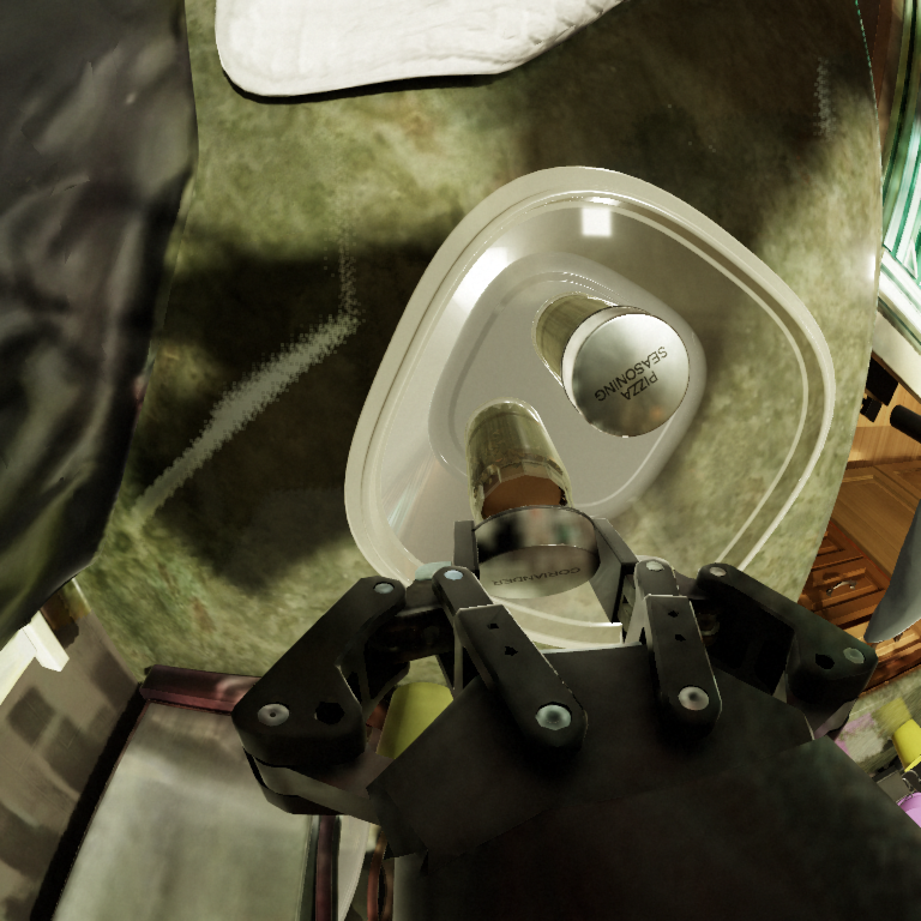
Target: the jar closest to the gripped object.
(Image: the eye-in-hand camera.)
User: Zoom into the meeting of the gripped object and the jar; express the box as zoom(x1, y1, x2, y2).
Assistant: zoom(410, 410, 640, 640)
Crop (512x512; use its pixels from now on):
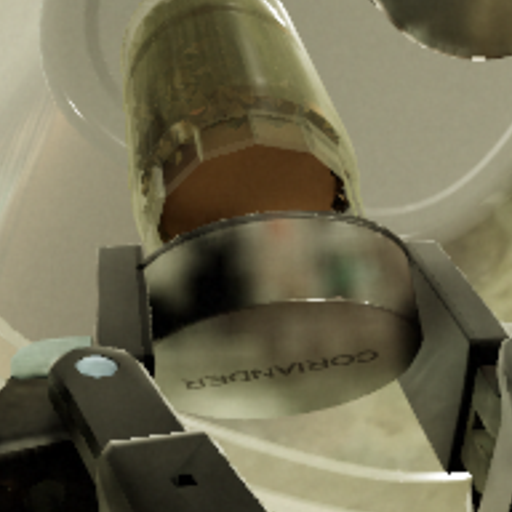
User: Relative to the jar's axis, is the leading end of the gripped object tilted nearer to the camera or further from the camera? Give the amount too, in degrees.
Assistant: 26 degrees nearer
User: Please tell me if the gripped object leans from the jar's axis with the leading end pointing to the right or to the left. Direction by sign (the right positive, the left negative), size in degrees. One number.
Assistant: 7
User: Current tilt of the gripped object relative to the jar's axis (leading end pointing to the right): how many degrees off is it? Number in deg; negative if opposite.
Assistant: 7
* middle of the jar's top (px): (258, 238)
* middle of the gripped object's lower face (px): (270, 284)
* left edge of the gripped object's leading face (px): (130, 303)
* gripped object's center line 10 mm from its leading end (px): (276, 342)
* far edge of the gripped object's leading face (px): (293, 341)
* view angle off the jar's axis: 33 degrees
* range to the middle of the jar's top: 17.4 cm
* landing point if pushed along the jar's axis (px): (258, 238)
